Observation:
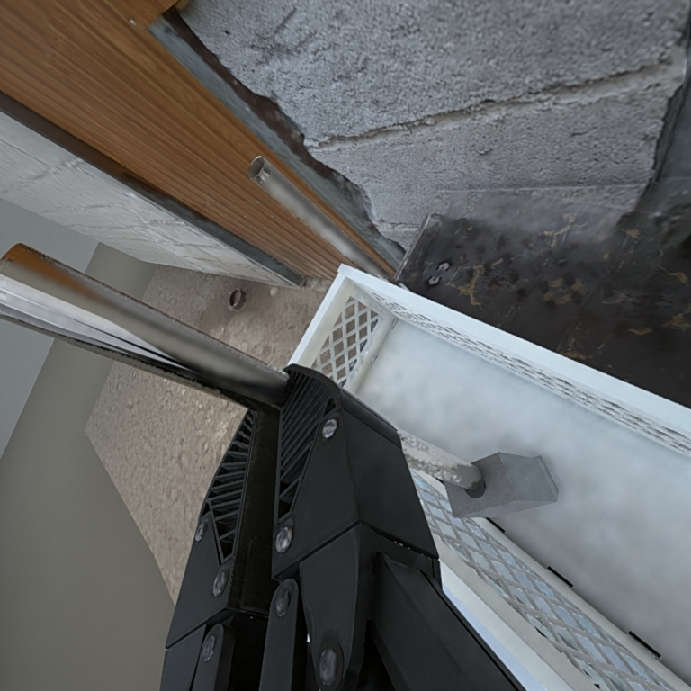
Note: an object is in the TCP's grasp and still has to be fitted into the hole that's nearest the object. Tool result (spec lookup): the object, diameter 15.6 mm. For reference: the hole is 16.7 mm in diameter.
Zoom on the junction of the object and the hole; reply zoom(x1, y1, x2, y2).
zoom(400, 430, 500, 530)
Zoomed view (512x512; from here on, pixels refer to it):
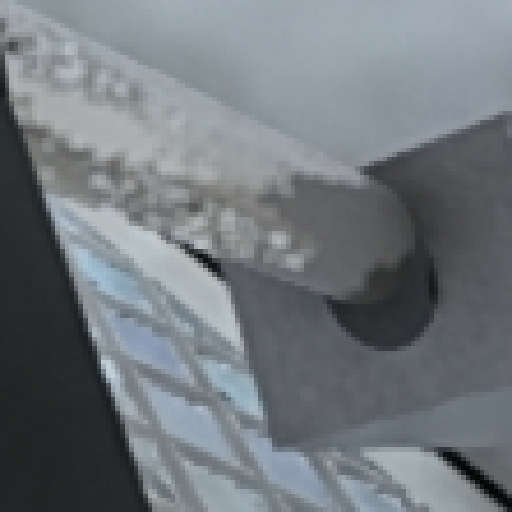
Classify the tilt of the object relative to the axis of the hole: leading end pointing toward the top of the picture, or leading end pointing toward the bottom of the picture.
down
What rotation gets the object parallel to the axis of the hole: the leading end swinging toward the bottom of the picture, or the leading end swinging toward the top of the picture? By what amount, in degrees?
7° up
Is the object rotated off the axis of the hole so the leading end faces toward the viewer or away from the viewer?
away
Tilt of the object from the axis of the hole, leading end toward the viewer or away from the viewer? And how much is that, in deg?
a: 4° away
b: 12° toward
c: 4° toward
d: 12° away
d
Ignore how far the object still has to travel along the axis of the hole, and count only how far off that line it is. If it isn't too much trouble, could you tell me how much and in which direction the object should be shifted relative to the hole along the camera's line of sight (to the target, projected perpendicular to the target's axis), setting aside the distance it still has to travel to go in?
1.1 mm toward the camera
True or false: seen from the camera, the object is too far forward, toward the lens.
False
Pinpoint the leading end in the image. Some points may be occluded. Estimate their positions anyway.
(353, 237)
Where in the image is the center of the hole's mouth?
(377, 278)
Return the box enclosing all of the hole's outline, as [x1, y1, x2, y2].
[320, 208, 437, 350]
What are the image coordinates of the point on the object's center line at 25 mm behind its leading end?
(268, 201)
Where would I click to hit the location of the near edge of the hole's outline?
(437, 284)
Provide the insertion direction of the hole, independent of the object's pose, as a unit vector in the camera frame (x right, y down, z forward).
[0.81, 0.28, 0.52]
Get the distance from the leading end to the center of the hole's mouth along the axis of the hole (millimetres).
2.9
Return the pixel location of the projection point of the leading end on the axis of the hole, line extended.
(363, 277)
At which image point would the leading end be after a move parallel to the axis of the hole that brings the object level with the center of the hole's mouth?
(367, 239)
